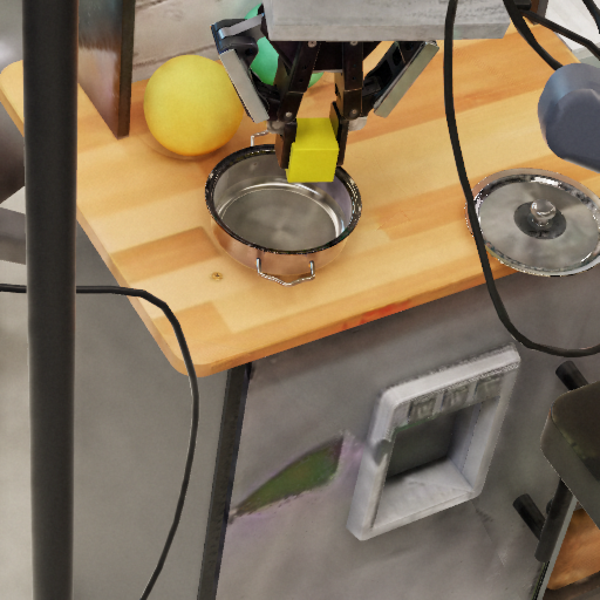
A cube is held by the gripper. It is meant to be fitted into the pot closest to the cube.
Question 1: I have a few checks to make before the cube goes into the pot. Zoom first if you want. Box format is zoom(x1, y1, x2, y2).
zoom(150, 10, 460, 320)
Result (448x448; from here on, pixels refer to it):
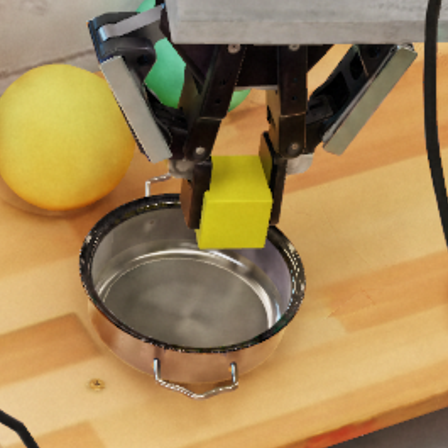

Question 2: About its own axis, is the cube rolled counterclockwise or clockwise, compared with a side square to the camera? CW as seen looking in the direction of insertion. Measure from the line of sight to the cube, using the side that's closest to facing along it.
Counterclockwise

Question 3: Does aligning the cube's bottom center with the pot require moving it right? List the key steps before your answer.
Bottom at (226, 226), pot at (193, 270)
Gap along the axis ≈ 18.8 mm
Pushed straight in, it lands at (221, 257)
Its miss has a component of 26.1 px right
Scale that way ≈ 2.26 px/mm
Offset = 26.1 / 2.26 = 11.5 mm
Answer: No

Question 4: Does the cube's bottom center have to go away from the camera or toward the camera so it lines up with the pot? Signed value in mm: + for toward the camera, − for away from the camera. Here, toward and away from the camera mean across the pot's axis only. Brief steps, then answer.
Bottom at (226, 226), pot at (193, 270)
Gap along the axis ≈ 18.8 mm
Pushed straight in, it lands at (221, 257)
Its miss has a component of 18.2 px away from the camera
Scale that way ≈ 1.56 px/mm
Offset = 18.2 / 1.56 = 11.7 mm
Answer: 11.7
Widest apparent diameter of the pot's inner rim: 219 px
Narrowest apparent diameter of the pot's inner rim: 152 px
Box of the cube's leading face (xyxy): [189, 202, 264, 250]
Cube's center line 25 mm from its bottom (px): (233, 184)
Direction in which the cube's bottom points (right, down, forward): [-0.12, 0.67, 0.73]
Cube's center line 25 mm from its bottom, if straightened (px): (233, 183)
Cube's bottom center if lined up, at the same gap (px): (197, 239)
